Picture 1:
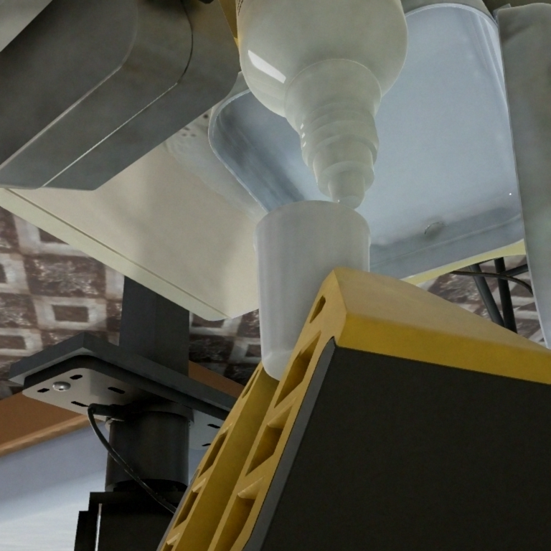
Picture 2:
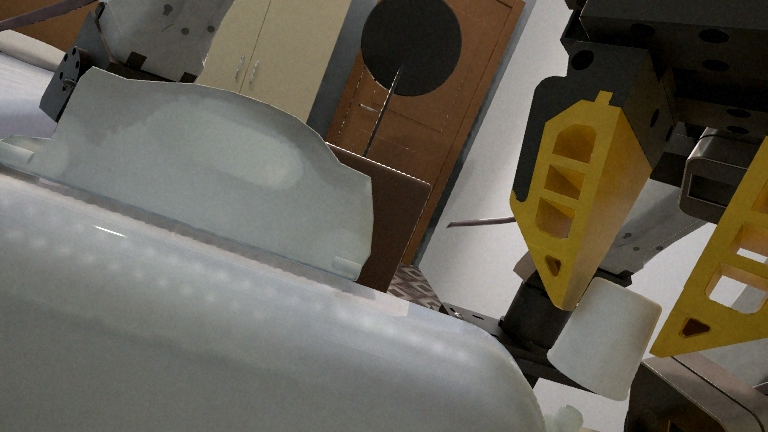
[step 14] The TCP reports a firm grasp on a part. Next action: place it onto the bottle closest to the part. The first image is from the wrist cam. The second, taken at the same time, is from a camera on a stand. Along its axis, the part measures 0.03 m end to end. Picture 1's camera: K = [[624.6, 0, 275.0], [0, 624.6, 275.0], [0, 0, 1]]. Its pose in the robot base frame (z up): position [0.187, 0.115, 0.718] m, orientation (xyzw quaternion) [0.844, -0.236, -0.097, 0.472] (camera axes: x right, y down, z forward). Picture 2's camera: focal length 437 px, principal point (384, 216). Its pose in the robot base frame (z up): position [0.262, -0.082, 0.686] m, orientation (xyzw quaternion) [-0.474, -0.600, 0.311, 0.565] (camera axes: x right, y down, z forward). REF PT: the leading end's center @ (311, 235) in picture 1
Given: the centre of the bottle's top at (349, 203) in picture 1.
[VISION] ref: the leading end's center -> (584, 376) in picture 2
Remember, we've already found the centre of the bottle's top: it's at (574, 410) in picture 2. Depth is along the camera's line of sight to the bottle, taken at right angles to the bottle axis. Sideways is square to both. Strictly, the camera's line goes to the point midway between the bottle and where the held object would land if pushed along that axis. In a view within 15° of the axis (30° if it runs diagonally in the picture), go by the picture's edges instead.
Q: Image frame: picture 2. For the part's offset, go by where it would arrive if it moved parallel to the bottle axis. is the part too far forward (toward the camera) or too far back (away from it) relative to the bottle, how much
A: too far back, 9 mm

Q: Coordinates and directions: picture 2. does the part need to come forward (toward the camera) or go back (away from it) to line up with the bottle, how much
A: forward, 9 mm

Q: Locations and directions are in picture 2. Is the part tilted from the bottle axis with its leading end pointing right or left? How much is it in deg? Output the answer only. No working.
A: 1 deg right

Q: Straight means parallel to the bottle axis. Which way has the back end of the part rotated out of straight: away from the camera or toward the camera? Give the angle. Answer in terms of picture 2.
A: Away from the camera, 3°

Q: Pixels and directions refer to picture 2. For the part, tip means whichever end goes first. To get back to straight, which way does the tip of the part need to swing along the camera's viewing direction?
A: Away from the camera
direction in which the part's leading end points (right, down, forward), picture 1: [0.00, -0.85, 0.53]
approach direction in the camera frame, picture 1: [-0.06, -0.84, 0.54]
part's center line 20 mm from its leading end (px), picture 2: (613, 319)
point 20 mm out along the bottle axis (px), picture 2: (605, 353)
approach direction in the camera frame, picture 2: [-0.38, 0.91, 0.17]
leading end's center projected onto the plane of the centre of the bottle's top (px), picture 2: (572, 398)
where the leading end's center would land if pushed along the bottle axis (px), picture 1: (308, 205)
